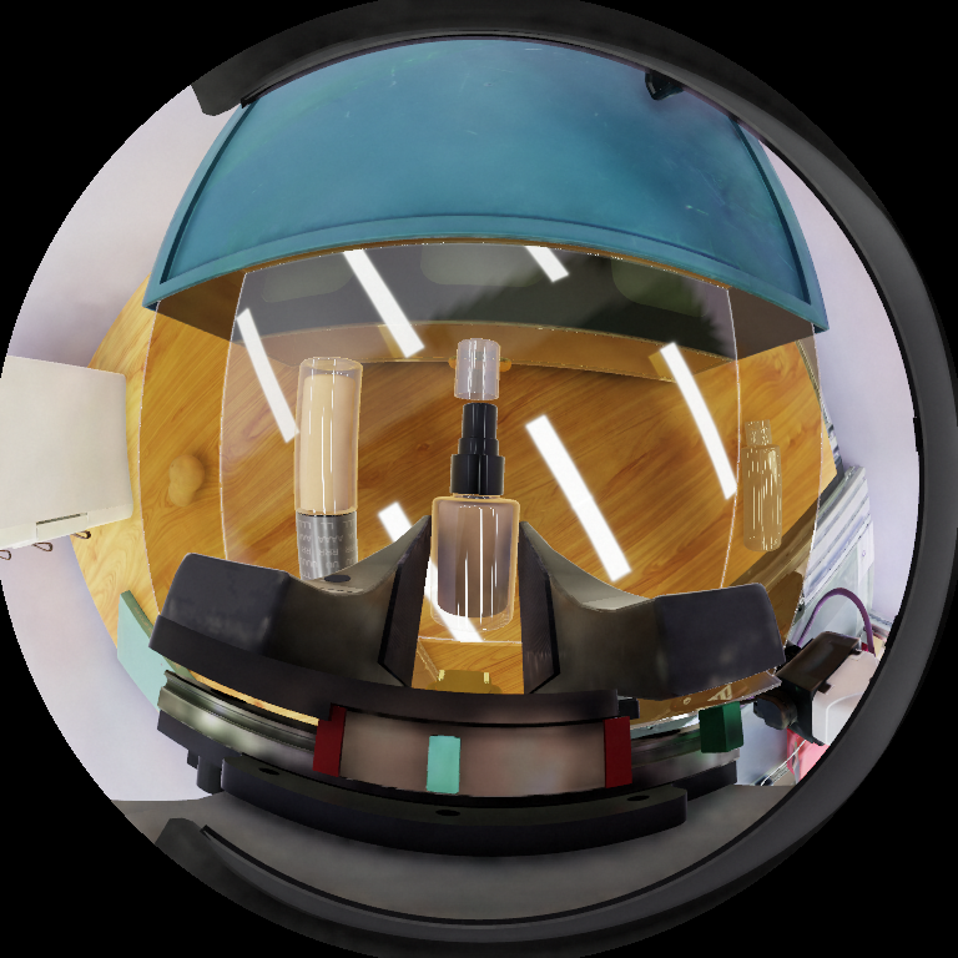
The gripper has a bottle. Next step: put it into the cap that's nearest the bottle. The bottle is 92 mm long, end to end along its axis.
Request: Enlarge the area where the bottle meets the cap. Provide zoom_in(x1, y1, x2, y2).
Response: zoom_in(380, 350, 570, 540)
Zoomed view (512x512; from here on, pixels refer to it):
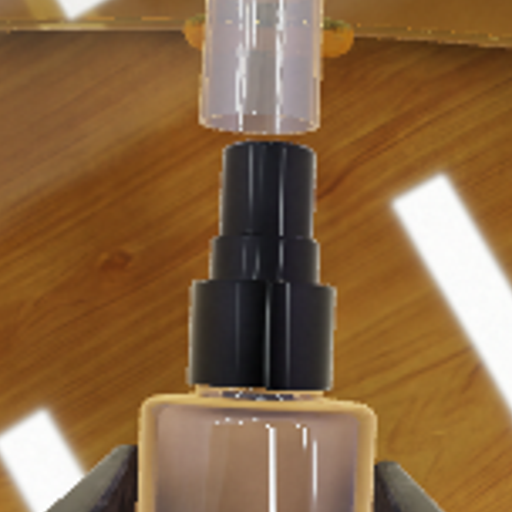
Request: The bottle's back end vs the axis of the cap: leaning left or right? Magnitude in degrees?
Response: 0 degrees
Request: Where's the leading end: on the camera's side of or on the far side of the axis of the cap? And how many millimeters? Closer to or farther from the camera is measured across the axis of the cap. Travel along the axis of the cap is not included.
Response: Hard to tell from this view: probably between 14.0 mm to the camera's side and 0.0 mm. I'd look again from closer, or from another side.
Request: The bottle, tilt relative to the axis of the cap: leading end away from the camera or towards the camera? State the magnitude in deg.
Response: 4 degrees away
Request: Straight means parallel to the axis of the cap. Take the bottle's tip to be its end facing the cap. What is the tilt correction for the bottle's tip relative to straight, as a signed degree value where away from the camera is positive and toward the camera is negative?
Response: -4°
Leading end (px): (269, 149)
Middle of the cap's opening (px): (258, 124)
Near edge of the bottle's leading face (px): (270, 139)
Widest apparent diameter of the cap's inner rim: 109 px
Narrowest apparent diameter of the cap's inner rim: 18 px
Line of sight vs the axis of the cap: 80 degrees
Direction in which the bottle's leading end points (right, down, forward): [0.04, -1.00, 0.00]
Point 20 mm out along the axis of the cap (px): (253, 247)
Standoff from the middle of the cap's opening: 4.4 mm
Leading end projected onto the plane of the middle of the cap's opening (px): (270, 122)
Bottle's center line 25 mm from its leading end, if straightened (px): (262, 306)
